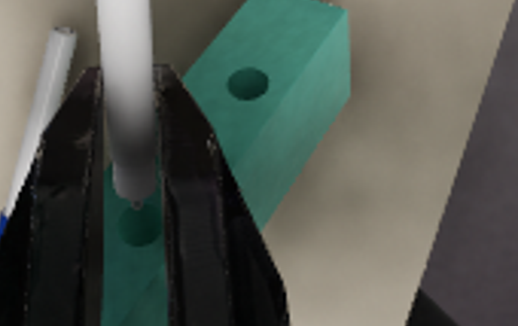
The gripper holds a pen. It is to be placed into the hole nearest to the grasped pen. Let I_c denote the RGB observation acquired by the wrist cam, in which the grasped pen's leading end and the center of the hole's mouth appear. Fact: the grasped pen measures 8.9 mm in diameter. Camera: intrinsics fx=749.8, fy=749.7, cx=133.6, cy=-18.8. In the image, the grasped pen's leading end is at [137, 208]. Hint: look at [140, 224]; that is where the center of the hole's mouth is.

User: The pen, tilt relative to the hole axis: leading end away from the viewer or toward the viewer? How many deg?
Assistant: Toward, 11 deg
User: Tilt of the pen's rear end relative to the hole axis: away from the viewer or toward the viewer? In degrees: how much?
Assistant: Away, 11 deg
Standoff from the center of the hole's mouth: 9.0 mm
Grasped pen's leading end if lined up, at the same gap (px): [131, 199]
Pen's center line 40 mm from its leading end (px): [125, 27]
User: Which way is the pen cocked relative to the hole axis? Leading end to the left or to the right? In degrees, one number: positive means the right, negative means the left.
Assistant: -12
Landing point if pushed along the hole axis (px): [146, 233]
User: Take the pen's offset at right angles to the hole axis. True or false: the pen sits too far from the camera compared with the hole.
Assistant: False
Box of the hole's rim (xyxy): [117, 203, 164, 246]
